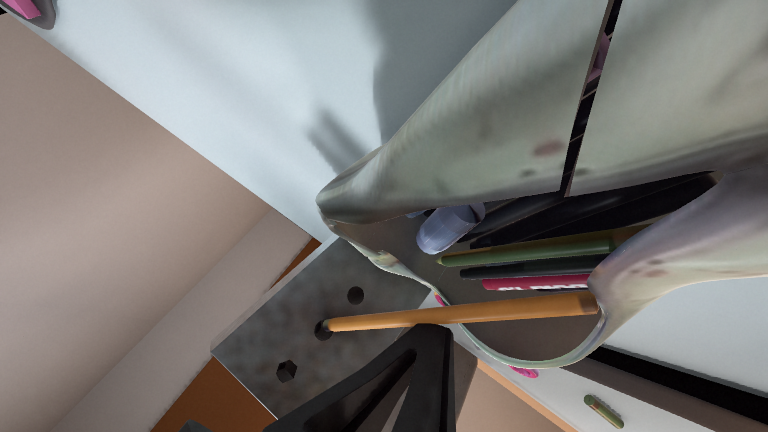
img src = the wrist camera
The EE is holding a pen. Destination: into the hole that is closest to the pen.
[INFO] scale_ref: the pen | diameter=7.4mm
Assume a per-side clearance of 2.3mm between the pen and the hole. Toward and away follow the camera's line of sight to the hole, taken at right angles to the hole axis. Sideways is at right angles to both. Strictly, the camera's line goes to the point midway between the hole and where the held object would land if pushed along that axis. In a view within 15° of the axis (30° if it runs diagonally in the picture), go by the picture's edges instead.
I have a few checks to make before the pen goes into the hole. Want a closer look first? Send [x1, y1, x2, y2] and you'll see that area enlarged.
[290, 290, 390, 390]
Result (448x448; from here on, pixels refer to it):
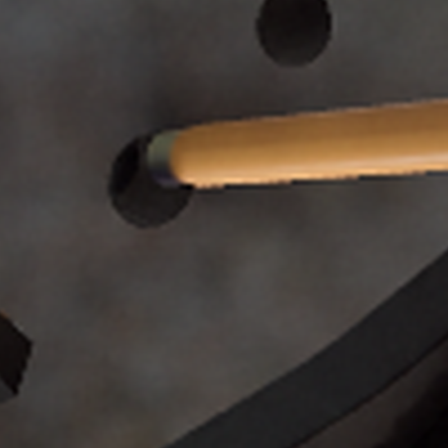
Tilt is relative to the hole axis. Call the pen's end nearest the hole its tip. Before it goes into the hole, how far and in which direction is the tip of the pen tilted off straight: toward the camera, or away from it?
19° toward the camera
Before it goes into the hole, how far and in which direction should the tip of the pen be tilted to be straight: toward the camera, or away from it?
19° away from the camera
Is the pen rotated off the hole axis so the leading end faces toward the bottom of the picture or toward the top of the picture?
down
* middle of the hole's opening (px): (153, 179)
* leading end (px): (159, 158)
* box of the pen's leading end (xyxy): [140, 132, 178, 184]
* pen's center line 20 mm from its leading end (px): (267, 149)
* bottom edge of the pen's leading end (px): (154, 184)
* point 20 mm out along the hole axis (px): (207, 199)
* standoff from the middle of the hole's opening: 1.0 mm
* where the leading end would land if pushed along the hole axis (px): (157, 157)
